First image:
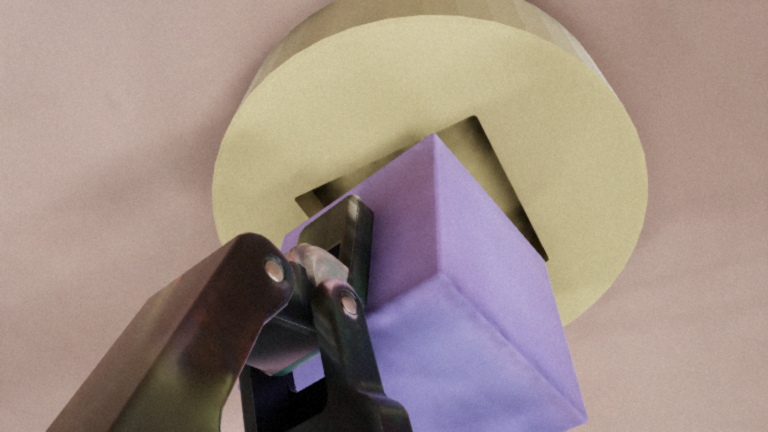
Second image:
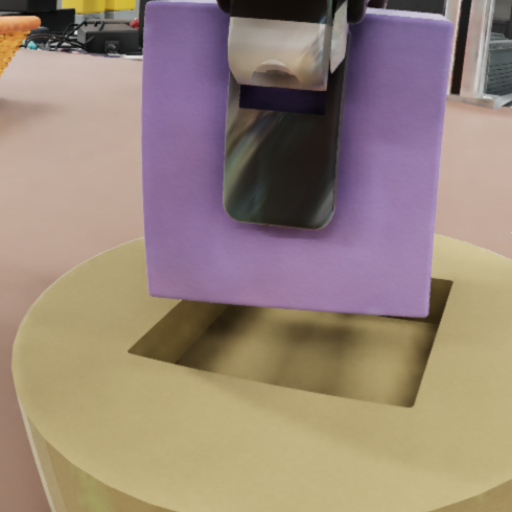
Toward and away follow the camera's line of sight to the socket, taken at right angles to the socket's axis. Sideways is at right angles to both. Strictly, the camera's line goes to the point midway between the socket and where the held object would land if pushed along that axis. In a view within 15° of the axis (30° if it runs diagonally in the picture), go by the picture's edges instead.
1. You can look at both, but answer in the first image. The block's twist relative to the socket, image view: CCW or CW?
CCW
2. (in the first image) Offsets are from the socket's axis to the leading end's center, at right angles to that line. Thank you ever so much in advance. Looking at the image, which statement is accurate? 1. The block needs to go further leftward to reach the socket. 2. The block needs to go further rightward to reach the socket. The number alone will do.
2
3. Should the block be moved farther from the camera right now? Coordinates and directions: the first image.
Yes
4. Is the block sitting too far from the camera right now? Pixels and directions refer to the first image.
No
